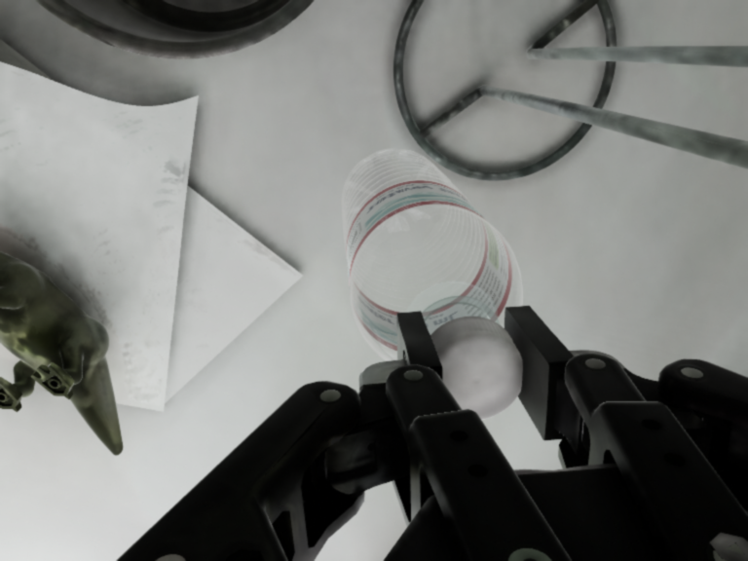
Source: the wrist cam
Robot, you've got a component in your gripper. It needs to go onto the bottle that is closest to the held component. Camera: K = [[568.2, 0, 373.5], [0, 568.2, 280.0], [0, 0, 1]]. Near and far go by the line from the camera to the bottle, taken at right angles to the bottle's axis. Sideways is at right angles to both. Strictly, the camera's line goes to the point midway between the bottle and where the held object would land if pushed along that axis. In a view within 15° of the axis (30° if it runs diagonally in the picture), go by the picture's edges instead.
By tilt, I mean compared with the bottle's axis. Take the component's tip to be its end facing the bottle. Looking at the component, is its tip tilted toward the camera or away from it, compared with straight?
away
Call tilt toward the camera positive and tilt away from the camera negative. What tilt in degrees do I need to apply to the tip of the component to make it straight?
+3°
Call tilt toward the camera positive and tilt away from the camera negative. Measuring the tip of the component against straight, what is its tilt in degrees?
-3°
